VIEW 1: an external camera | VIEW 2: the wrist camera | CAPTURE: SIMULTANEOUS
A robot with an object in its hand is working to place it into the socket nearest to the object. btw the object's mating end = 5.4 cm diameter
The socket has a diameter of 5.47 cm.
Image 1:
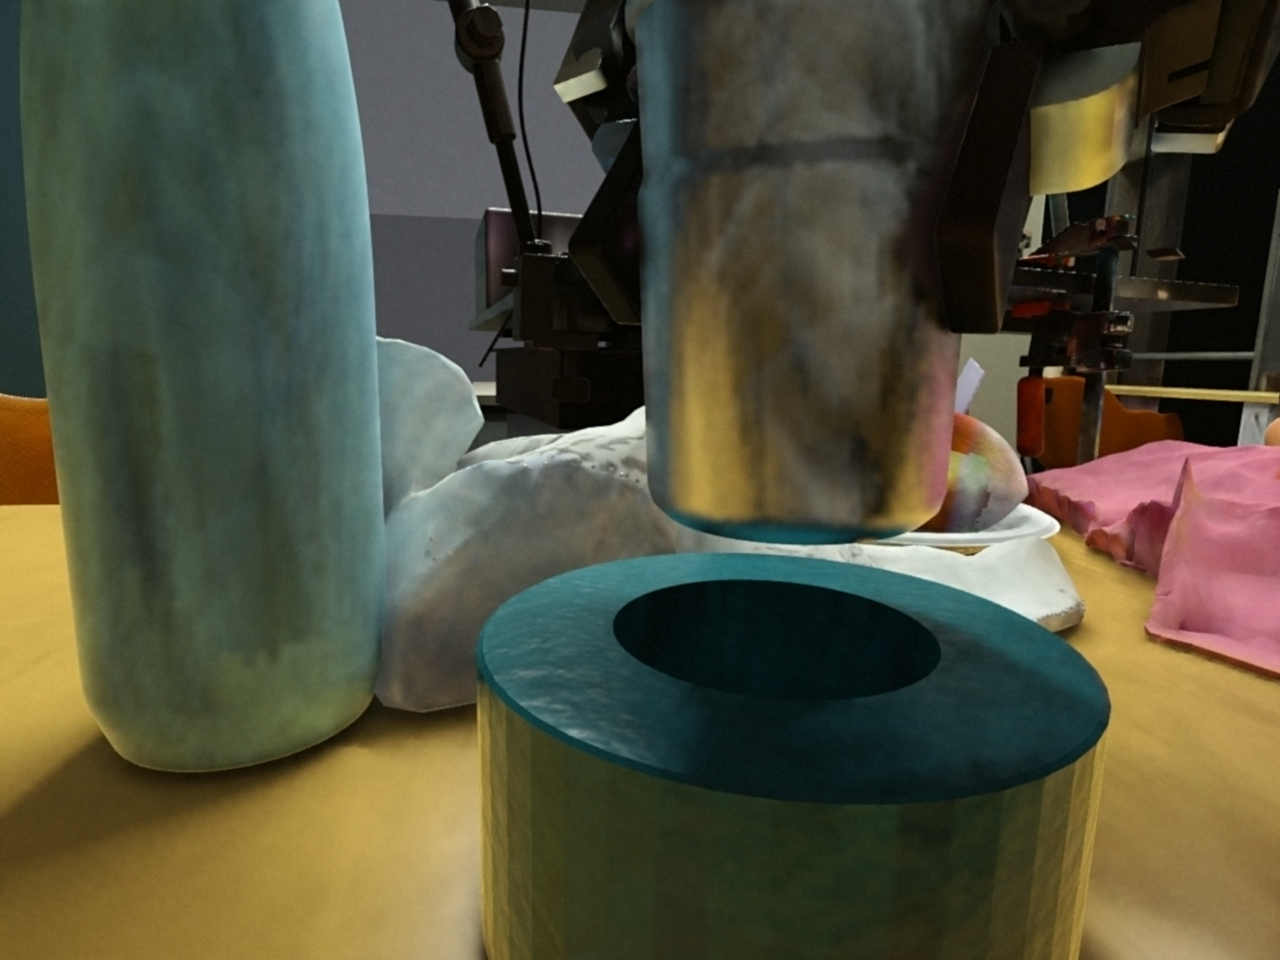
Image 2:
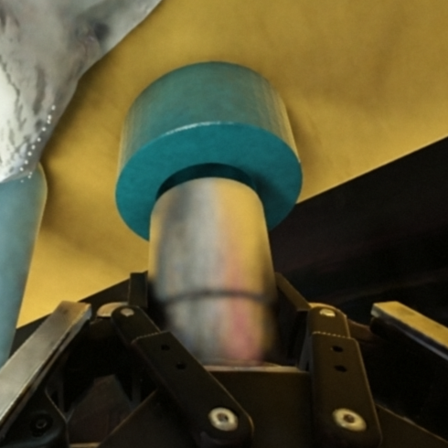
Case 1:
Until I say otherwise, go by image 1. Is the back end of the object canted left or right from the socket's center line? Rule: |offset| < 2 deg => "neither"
neither

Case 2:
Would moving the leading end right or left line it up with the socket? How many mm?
left, 2.4 mm

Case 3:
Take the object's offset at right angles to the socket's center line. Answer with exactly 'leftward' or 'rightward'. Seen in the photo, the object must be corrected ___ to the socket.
leftward

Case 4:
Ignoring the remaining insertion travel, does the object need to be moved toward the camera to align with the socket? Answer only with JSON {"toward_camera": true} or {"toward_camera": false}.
{"toward_camera": true}

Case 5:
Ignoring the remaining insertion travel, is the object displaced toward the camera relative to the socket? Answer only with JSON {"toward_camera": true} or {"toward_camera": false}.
{"toward_camera": false}

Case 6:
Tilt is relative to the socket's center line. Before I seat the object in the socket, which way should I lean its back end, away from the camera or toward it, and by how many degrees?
Away from the camera, by 4 degrees.

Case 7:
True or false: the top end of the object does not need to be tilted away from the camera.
False
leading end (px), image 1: (790, 509)
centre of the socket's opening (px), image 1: (770, 626)
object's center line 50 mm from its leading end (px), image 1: (798, 228)
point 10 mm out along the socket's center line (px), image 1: (773, 571)
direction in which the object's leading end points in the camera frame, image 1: [0.02, 0.97, 0.22]
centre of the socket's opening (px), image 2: (204, 201)
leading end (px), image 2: (204, 209)
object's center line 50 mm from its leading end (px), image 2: (210, 303)
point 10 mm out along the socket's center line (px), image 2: (205, 215)
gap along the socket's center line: 18.1 mm
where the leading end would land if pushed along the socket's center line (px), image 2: (202, 183)
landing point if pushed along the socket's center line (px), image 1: (785, 602)
